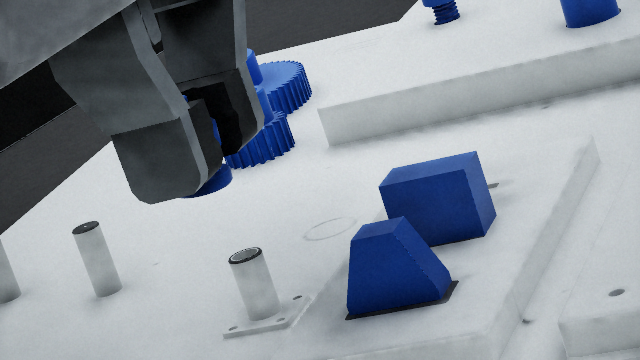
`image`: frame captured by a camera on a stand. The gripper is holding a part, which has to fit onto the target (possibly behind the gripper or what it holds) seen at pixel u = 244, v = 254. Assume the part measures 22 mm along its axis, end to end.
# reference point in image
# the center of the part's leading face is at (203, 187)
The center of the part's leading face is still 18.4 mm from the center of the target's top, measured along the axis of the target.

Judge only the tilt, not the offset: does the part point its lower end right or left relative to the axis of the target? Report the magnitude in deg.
4° left

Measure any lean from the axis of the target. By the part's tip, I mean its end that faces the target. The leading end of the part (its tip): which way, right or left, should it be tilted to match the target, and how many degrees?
Right, 4°

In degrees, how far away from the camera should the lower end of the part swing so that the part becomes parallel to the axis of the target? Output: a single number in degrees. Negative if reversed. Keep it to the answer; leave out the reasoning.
-1

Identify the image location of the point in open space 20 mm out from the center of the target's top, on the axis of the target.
(216, 176)

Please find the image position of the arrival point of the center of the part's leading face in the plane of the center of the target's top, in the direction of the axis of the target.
(228, 258)

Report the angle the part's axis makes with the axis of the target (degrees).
4
